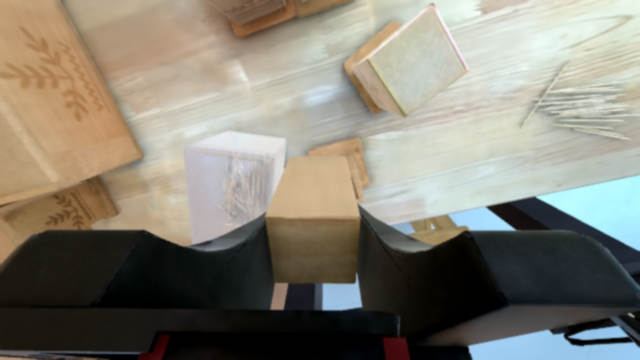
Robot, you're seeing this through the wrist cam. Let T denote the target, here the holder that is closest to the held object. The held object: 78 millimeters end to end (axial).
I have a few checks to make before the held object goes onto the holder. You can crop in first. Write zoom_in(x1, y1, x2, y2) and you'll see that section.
zoom_in(210, 80, 410, 280)
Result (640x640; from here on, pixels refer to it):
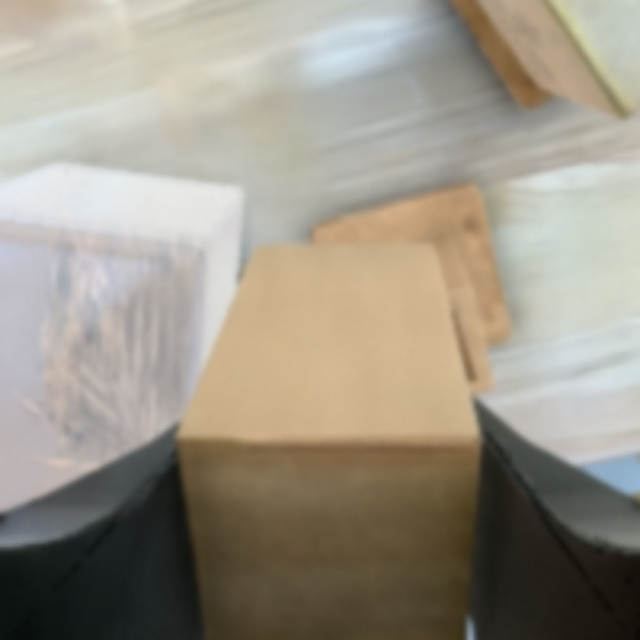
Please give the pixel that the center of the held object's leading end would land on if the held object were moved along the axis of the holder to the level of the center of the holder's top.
(346, 314)
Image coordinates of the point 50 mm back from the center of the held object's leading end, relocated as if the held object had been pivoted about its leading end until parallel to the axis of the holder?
(339, 432)
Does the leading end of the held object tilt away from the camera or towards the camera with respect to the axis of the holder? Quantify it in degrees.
towards, 3.3 degrees
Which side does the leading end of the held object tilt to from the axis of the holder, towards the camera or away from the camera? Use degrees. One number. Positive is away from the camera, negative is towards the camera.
-3.3
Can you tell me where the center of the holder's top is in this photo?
(425, 354)
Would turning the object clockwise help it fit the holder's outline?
No.
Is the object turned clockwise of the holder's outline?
Yes.
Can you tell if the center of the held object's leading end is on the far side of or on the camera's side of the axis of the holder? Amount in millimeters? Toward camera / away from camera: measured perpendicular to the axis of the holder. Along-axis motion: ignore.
camera's side, 12.7 mm
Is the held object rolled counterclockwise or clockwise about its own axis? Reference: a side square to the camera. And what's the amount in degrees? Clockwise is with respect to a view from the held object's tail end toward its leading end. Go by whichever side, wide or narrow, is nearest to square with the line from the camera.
counterclockwise, 4.1 degrees
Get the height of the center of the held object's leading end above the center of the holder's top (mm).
7.7 mm
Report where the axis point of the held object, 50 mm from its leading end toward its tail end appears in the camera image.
(339, 445)
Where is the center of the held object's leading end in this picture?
(346, 325)
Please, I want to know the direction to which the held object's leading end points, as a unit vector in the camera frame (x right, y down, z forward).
[0.02, -0.43, 0.90]
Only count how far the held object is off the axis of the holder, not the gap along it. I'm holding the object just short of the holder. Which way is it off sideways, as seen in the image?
Left.
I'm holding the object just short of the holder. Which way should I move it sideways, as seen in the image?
Right.
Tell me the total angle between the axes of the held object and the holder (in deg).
3.3 degrees
